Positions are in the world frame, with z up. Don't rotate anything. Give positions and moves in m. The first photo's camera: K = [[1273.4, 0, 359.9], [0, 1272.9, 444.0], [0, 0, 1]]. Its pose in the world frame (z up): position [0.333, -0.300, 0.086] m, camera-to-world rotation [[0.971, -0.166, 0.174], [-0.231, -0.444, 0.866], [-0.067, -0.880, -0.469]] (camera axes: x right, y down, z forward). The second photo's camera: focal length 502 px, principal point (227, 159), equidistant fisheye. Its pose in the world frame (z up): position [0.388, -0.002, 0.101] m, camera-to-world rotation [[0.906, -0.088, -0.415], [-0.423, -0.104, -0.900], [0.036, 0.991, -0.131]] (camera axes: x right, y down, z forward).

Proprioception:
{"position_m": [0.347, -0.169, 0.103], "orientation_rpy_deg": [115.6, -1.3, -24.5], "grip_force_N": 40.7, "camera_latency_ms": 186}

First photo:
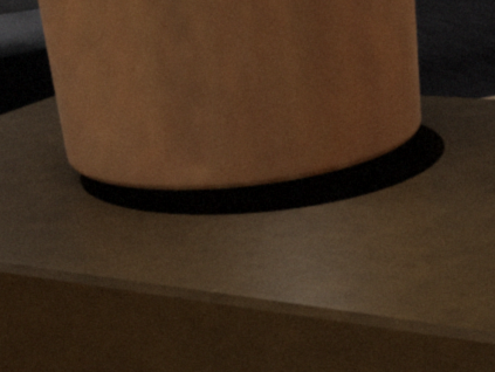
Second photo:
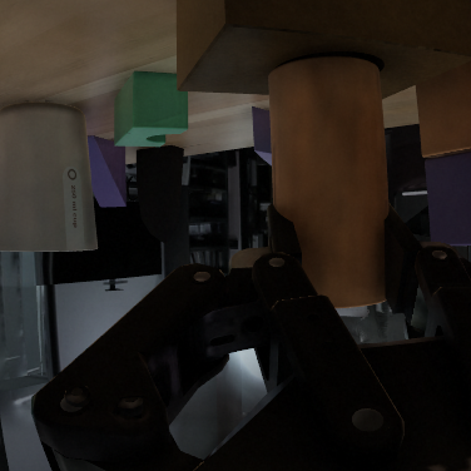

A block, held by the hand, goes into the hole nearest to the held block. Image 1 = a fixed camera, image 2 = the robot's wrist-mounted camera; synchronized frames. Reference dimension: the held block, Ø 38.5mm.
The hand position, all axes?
[0.347, -0.169, 0.103]
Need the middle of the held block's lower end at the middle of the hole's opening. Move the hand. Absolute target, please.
[0.348, -0.171, 0.101]
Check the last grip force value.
40.7 N
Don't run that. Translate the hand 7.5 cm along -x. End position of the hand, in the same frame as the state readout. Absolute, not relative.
[0.272, -0.169, 0.103]
